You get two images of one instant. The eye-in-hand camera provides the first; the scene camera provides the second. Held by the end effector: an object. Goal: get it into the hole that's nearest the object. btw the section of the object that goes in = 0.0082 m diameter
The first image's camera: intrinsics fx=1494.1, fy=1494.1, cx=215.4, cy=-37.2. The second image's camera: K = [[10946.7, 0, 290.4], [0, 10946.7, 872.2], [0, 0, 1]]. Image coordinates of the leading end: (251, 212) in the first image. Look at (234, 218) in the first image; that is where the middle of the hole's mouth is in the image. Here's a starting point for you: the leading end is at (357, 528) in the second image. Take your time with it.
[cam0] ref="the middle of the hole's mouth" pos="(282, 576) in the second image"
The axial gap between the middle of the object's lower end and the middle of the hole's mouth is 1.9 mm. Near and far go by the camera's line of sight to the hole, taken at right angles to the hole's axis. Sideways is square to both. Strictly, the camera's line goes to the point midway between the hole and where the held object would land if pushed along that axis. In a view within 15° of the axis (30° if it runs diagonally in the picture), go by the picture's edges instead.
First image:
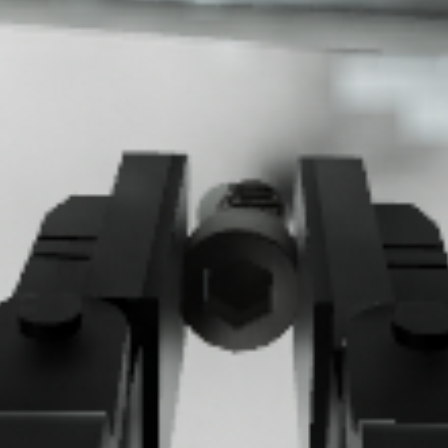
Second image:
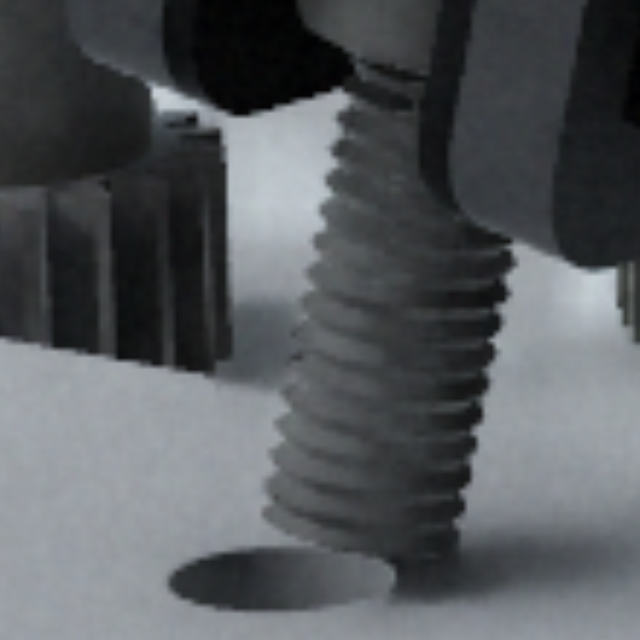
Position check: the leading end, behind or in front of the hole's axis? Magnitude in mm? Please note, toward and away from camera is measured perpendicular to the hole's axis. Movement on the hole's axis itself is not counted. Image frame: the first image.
in front, 2.8 mm
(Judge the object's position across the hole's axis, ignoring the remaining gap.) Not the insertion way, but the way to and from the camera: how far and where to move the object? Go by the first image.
2.8 mm farther from the camera
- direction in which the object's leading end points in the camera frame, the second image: [-0.19, 0.94, 0.29]
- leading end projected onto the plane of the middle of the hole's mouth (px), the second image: (359, 574)
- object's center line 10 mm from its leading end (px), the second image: (405, 291)
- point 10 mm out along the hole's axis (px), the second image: (273, 338)
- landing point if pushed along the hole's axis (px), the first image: (254, 206)
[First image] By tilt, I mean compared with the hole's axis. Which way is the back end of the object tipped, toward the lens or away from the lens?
Toward the lens
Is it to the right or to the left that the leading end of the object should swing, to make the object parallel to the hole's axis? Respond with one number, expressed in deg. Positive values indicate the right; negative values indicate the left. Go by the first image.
5
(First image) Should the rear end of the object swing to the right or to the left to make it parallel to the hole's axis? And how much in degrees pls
left, 5°
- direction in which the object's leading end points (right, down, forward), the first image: [0.07, -0.11, 0.99]
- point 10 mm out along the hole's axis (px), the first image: (214, 255)
